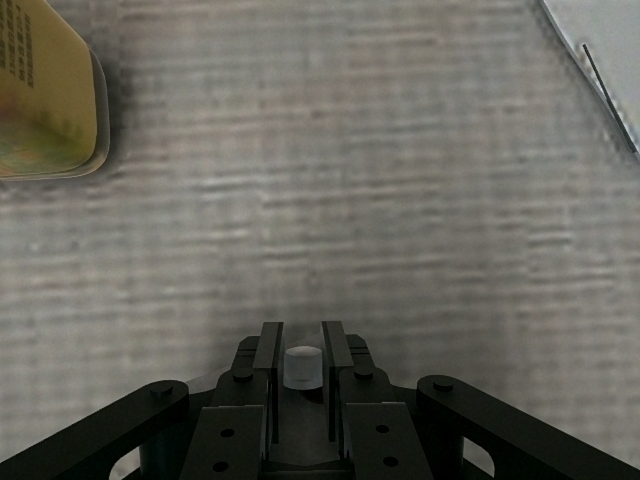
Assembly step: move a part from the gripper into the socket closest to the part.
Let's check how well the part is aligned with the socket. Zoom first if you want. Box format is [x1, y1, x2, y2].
[220, 340, 360, 480]
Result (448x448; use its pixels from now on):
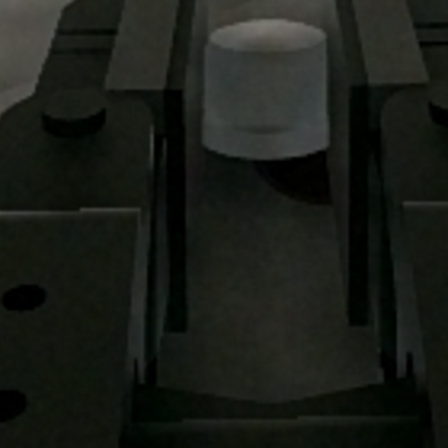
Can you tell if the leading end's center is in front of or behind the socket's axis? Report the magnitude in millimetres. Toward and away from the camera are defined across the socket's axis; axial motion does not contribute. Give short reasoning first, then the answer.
Leading end at [267, 136], socket at [330, 146]
Gap along the axis ≈ 3.8 mm
Pushed straight in, it lands at [268, 163]
Its miss has a component of 15.5 px toward the viewer
Scale that way ≈ 6.8 px/mm
Offset = 15.5 / 6.8 = 2.3 mm
Answer: In front, 2.3 mm
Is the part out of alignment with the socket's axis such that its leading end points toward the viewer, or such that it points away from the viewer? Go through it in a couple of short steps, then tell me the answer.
If it were straight, the part would be seen about 47° from end-on
It's seen about 71° from end-on
Its back end leans 71 - 47 = 24° away from the viewer, so its leading end points toward the viewer
Answer: Toward
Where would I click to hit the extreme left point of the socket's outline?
[259, 148]
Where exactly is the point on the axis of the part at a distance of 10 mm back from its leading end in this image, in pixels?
[267, 40]
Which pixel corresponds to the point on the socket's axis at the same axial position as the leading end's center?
[330, 119]
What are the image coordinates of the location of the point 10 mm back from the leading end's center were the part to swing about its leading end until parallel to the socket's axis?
[265, 59]
